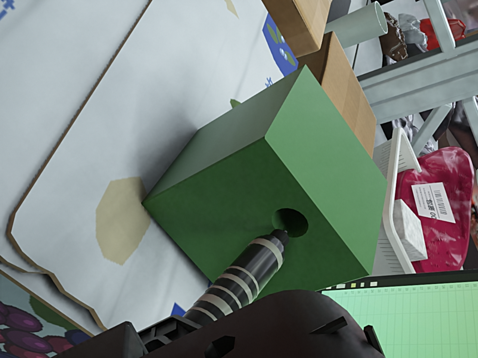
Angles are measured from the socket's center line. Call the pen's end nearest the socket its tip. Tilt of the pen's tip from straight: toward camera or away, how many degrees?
Away, 2°
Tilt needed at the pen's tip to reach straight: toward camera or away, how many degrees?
Toward, 2°
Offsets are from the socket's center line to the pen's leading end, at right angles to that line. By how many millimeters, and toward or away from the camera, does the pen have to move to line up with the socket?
2.6 mm toward the camera.
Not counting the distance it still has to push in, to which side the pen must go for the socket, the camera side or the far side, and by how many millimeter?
To the camera side, 2.6 mm.
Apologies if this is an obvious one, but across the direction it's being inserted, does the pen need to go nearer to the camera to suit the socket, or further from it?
nearer
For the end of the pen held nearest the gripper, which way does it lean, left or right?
left
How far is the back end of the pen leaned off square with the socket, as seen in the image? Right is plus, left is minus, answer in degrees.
-13°
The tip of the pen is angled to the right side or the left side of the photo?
It is angled to the right side.
